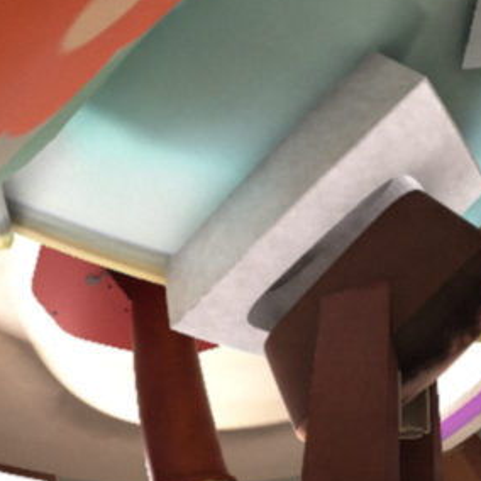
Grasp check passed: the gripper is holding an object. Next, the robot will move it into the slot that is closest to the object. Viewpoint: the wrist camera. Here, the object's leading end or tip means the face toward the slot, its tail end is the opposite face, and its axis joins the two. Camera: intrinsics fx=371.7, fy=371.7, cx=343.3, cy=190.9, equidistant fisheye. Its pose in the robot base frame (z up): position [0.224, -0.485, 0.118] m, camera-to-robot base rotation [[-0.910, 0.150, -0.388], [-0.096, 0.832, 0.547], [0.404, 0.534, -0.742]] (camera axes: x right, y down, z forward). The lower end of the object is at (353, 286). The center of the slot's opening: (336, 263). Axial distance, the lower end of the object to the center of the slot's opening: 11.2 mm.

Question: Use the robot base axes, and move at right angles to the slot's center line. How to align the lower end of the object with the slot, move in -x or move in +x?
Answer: +x
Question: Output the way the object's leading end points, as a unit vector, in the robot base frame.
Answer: [-0.01, 0.17, -0.98]
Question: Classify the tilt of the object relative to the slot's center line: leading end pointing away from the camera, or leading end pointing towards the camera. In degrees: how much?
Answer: 9 deg away
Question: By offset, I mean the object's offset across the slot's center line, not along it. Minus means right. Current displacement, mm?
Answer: -1.2 mm
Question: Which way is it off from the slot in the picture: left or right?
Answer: Right
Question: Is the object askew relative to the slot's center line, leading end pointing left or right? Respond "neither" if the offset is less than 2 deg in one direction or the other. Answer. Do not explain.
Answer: left
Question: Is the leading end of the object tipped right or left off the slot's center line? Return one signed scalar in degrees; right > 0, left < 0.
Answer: -4
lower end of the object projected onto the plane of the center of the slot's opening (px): (340, 264)
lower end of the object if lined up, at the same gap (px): (349, 285)
